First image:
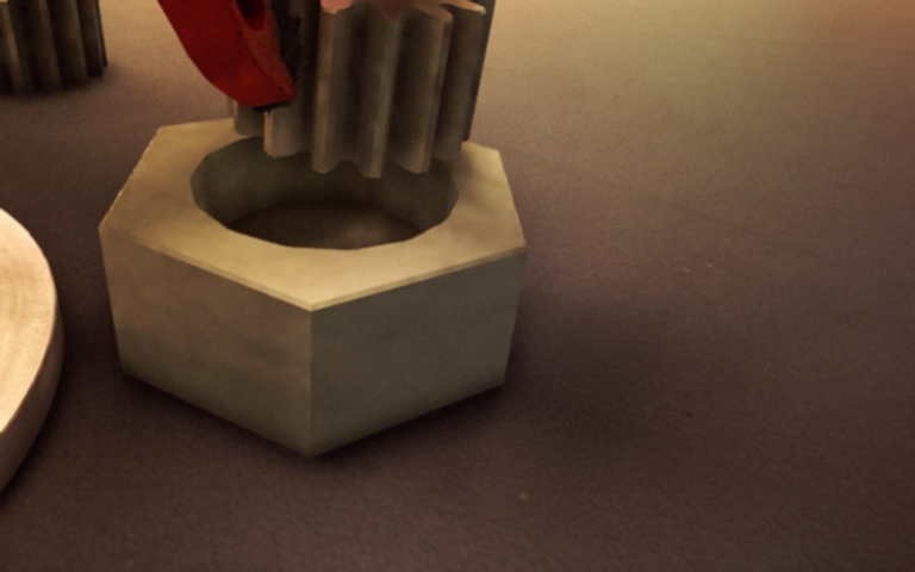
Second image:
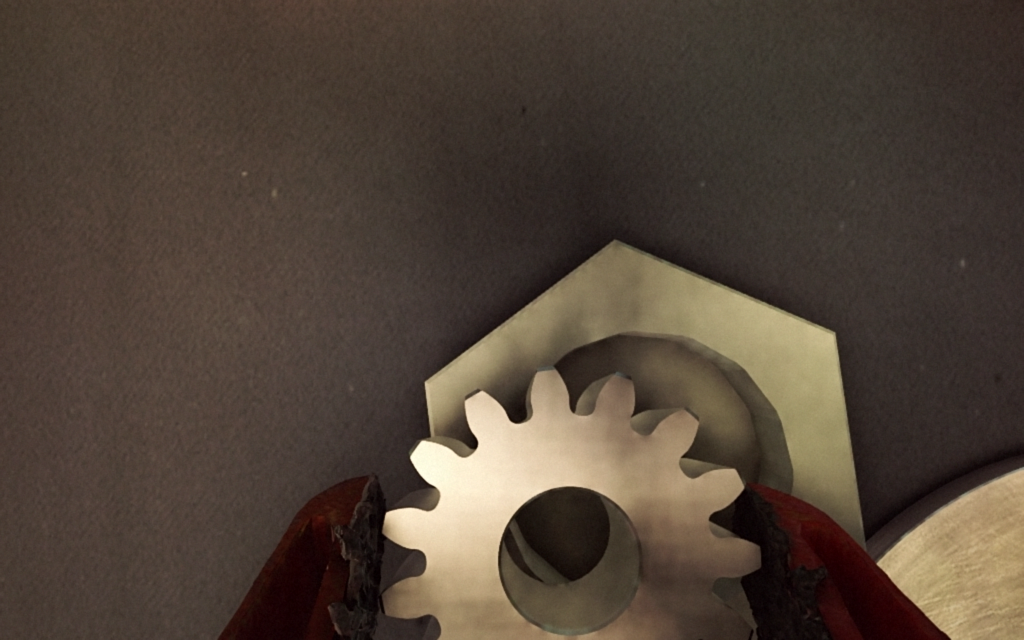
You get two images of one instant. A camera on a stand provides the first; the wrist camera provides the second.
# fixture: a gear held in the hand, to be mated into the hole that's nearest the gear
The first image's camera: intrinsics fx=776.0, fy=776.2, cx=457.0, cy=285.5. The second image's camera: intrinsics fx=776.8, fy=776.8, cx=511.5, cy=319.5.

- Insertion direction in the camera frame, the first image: [-0.11, 0.83, 0.55]
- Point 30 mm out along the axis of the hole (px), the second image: (693, 517)
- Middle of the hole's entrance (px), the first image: (327, 181)
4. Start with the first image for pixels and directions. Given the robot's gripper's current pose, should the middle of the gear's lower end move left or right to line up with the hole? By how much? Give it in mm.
Left, 4 mm
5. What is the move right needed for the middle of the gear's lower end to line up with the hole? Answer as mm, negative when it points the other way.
-4
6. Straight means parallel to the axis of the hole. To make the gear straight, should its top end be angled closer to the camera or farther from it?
It should be angled farther from the camera.
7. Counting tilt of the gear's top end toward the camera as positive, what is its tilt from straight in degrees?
3°
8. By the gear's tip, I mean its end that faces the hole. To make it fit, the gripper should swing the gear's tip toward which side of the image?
Right
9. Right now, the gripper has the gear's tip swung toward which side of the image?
Left
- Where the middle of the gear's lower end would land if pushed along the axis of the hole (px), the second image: (554, 520)
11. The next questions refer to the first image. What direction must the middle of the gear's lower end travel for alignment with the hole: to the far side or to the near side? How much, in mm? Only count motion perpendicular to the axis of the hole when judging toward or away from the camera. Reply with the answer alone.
Near side, 15 mm
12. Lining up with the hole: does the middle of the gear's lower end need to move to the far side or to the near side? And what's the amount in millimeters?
Near side, 15 mm
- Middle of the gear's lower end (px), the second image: (556, 528)
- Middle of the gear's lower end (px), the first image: (351, 119)
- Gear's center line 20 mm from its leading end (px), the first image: (362, 6)
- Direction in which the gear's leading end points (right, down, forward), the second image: [-0.01, 0.13, 0.99]
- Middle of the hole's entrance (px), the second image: (646, 477)
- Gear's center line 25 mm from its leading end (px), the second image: (570, 559)
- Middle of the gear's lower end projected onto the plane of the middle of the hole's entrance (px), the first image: (350, 146)
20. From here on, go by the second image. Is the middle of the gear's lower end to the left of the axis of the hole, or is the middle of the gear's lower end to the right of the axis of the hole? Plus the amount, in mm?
Left, 14 mm
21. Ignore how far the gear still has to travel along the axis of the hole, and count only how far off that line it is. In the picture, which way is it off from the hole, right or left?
left
